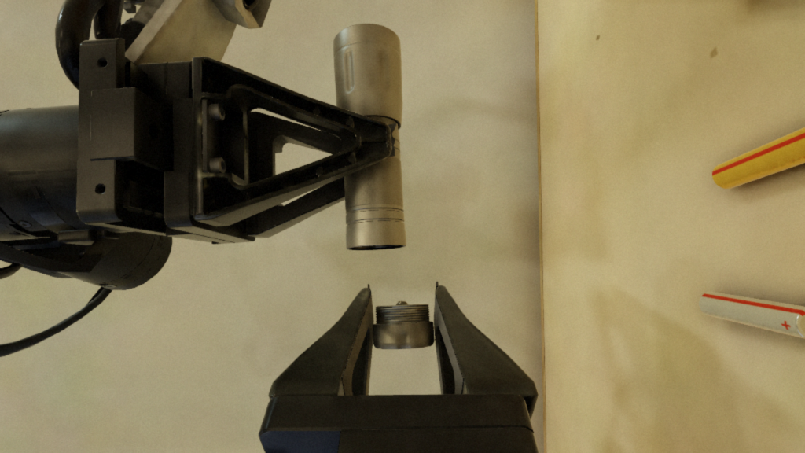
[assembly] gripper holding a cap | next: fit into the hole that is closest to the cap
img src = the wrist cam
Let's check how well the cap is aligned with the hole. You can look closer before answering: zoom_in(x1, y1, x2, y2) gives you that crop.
zoom_in(310, 220, 460, 370)
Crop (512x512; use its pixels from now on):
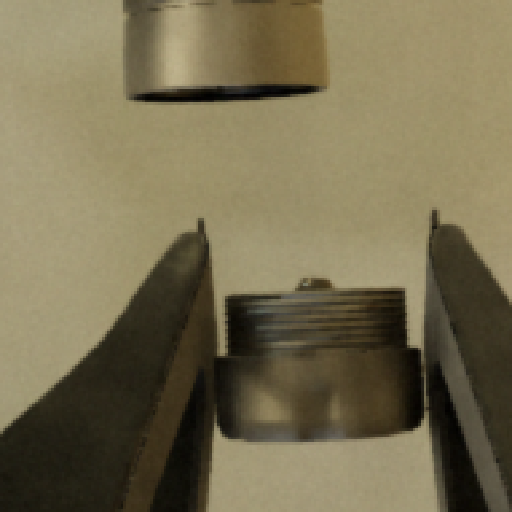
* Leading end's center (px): (314, 276)
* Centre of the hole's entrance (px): (228, 94)
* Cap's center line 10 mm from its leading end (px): (318, 356)
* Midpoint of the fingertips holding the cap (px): (318, 262)
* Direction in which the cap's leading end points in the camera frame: [-0.04, -0.98, 0.21]
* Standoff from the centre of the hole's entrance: 24 mm
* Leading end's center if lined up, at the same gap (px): (236, 282)

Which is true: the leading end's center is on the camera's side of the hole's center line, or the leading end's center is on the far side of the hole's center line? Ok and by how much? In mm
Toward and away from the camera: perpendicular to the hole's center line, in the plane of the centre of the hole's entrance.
Can't tell exactly from this view: probably between 0 mm and 18 mm to the far side. A closer look or another angle would help.

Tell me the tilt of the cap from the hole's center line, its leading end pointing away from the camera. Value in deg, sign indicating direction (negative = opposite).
5
